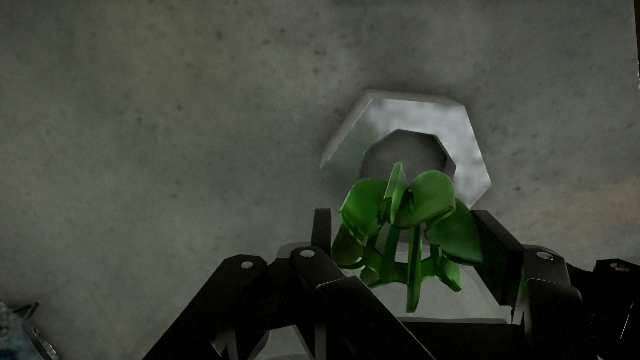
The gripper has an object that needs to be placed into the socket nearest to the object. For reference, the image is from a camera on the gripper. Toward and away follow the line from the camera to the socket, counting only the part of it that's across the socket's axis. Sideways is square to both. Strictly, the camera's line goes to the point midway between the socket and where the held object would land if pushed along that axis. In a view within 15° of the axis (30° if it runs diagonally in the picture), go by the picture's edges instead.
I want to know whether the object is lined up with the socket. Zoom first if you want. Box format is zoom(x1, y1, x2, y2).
zoom(300, 90, 540, 330)
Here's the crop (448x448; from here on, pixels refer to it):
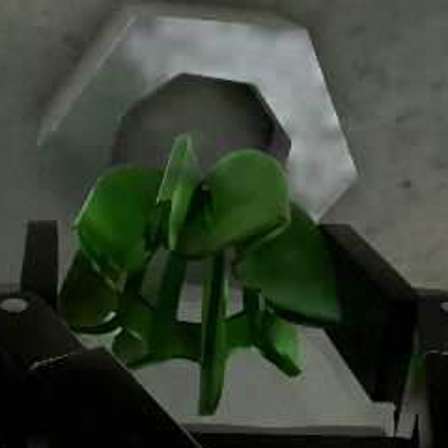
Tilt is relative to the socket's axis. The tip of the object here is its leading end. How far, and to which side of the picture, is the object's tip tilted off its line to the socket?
18.1° to the right
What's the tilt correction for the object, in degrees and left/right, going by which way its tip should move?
18.1° left
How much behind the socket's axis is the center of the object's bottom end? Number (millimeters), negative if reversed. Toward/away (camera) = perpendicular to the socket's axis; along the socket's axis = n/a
+2.2
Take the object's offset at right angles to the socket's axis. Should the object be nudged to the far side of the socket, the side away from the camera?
No
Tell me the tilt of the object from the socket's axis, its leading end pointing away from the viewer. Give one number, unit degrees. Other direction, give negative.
-5.1
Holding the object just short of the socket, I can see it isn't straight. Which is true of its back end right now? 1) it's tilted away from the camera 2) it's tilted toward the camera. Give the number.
1
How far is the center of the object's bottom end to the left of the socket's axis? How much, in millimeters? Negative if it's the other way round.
+1.1
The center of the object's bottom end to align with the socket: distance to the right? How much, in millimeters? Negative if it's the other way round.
+1.1
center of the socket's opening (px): (197, 162)
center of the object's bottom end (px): (205, 187)
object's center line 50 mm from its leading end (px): (186, 319)
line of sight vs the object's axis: 33.8°
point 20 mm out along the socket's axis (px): (210, 188)
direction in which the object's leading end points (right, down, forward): [0.27, -0.53, 0.80]
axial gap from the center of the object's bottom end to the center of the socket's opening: 12.9 mm
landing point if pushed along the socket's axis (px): (196, 170)
